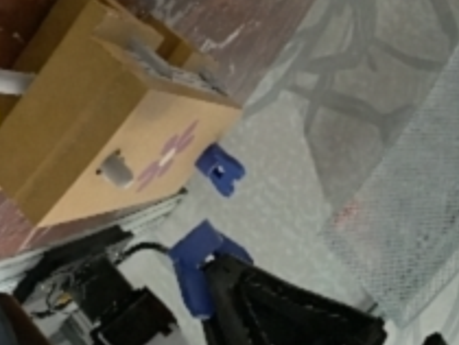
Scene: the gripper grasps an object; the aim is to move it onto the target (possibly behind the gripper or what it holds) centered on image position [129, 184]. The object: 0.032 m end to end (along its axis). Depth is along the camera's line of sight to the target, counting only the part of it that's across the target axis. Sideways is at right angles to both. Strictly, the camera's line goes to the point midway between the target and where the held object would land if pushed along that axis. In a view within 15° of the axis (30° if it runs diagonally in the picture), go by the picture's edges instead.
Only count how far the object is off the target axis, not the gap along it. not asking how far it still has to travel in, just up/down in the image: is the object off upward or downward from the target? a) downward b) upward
b
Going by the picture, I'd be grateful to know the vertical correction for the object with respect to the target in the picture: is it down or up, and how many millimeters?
Down, 2.9 mm
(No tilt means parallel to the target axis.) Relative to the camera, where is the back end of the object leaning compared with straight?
Away from the camera
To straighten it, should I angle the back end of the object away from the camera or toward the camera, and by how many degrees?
Toward the camera, 7 degrees
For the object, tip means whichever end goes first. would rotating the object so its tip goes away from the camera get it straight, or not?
yes
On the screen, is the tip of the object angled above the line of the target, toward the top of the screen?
Yes
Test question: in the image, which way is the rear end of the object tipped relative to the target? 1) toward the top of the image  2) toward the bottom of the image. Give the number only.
2
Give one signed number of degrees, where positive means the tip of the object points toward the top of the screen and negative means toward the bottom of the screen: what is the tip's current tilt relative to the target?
5
